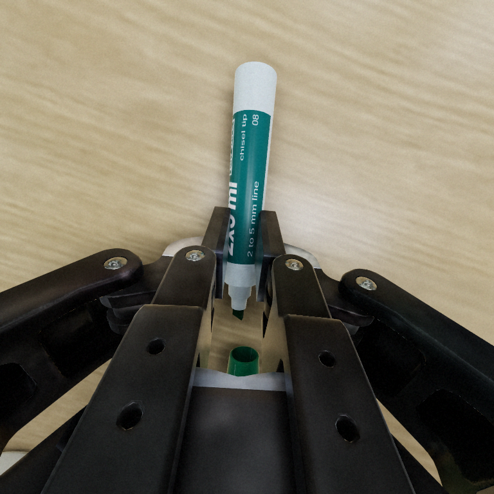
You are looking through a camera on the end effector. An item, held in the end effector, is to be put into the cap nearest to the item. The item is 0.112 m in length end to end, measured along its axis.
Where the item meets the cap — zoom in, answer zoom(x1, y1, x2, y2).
zoom(170, 250, 320, 400)
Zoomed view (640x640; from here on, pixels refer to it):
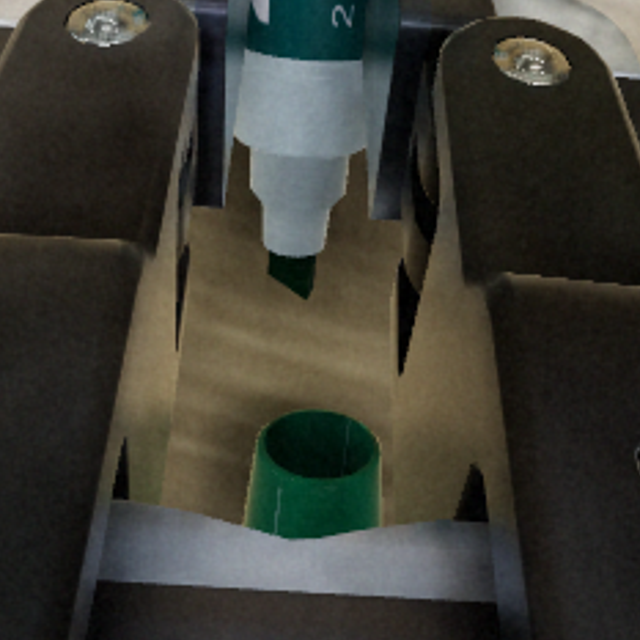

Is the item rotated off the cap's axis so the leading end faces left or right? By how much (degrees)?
0.4 degrees left

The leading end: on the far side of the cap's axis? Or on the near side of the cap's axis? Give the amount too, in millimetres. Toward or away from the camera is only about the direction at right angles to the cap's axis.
2 mm to the near side

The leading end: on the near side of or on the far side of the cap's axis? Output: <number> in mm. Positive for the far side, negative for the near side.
-2

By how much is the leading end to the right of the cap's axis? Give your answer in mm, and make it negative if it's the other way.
-4

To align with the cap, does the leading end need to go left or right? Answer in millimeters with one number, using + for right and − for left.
+4

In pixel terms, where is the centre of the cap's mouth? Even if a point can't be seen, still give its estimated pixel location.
(318,443)

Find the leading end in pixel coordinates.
(298,292)

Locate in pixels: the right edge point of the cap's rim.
(373,447)

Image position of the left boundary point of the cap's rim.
(264,439)

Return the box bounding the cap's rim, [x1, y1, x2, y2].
[264, 411, 373, 478]

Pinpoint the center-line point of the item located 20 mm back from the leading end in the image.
(310,130)

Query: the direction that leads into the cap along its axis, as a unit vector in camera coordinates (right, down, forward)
[-0.07, 0.99, 0.13]

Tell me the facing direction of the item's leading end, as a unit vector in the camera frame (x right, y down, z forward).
[-0.08, 0.99, 0.15]

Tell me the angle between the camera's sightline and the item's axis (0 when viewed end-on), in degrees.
63.3

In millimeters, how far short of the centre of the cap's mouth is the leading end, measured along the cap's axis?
21 mm

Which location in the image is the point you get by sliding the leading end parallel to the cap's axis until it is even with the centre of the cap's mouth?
(287,453)

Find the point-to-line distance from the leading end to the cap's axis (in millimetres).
5
